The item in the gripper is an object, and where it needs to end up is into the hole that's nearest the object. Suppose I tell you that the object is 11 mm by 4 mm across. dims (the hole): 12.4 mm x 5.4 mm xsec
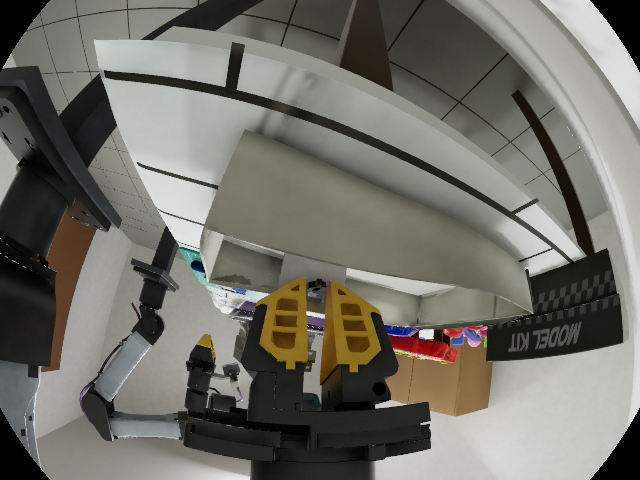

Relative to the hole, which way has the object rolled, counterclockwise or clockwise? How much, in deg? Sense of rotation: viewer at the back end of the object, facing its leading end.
counterclockwise, 13 degrees
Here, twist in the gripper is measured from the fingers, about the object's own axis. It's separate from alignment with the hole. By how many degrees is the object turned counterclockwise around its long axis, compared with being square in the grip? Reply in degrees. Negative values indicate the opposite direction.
7
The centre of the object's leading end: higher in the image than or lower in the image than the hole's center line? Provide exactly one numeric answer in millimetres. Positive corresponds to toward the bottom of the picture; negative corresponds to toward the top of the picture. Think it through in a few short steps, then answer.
Leading end at (313, 290), hole at (316, 297)
Gap along the axis ≈ 8.8 mm
Pushed straight in, it lands at (311, 292)
Its miss has a component of 4.4 px toward the top of the picture
Scale that way ≈ 1.4 px/mm
Offset = 4.4 / 1.4 = 3.1 mm
Answer: -3.1
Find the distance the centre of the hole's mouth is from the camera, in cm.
17.5 cm
